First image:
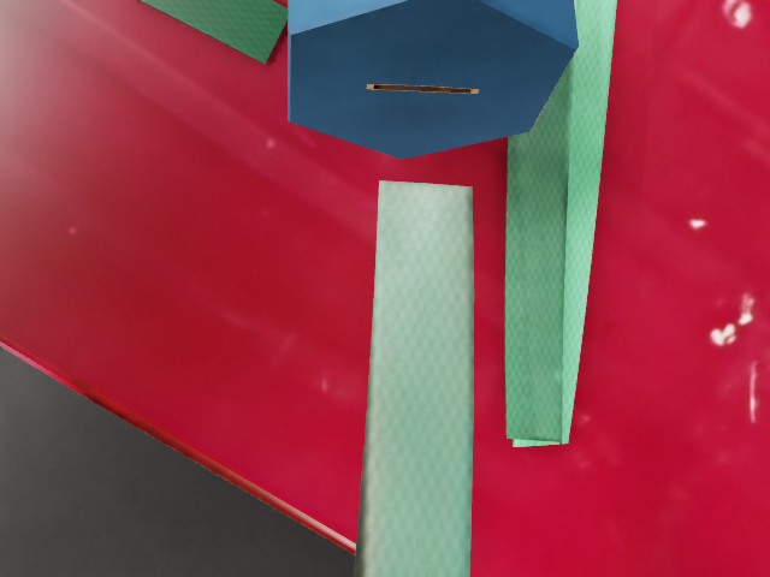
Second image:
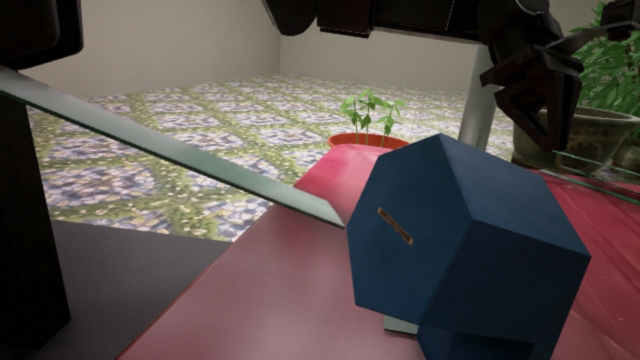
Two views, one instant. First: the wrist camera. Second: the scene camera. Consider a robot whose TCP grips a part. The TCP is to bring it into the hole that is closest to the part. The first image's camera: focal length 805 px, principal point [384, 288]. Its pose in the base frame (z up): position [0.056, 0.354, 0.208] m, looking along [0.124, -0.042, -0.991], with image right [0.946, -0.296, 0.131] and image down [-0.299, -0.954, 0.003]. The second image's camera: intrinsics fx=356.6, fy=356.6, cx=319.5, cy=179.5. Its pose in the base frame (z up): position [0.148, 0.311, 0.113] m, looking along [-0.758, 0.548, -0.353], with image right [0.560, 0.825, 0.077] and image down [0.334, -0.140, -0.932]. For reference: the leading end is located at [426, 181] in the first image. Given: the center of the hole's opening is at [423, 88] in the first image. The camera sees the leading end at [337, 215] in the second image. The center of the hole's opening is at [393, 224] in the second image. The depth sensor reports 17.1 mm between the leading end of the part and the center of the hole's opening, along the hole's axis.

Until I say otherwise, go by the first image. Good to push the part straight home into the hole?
Not yet. Swing the part's rear end 5° right and 6° away from the camera, pivoting on its leading end. Shift the part 0.17 cm toward the camera. Then guide it straight in.
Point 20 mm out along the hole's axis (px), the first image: [427, 192]
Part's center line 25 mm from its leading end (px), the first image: [417, 317]
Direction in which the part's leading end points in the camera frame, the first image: [0.08, -0.91, 0.41]
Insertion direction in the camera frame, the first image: [-0.02, -0.95, 0.32]
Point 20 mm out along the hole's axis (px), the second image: [329, 206]
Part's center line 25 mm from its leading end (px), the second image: [245, 176]
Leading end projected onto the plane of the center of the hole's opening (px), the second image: [391, 229]
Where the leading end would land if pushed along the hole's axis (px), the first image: [422, 94]

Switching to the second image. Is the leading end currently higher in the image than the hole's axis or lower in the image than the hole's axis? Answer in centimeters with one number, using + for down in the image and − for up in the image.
0.17
